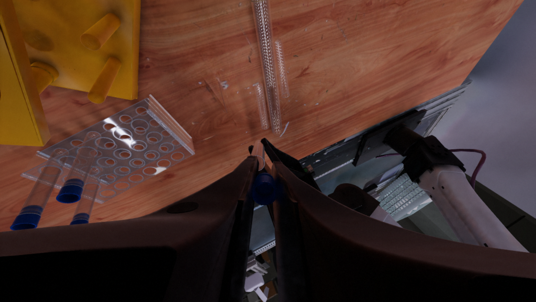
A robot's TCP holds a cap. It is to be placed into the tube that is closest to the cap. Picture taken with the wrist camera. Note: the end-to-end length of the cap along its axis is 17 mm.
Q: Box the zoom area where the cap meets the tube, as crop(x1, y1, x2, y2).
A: crop(220, 120, 320, 220)
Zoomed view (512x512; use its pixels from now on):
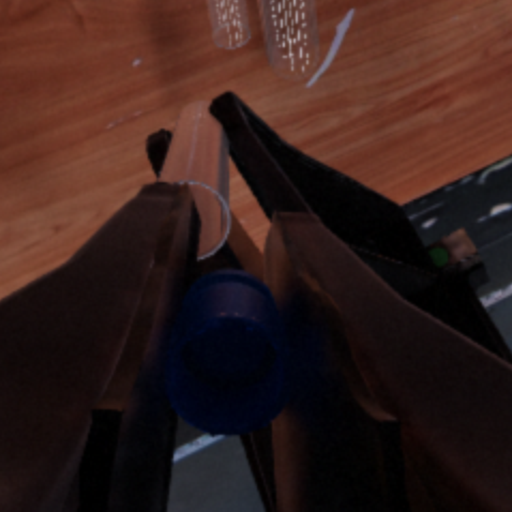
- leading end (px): (229, 308)
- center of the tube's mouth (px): (188, 221)
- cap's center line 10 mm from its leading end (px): (228, 347)
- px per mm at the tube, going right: 7.0
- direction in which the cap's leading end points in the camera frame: [-0.02, -0.24, 0.97]
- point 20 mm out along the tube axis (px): (180, 270)
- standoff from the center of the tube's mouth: 25 mm
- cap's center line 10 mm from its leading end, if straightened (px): (229, 346)
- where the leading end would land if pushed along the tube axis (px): (229, 239)
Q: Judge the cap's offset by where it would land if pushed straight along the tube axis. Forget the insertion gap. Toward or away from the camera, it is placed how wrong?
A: Too far away from the camera
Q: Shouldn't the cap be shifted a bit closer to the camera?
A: Yes
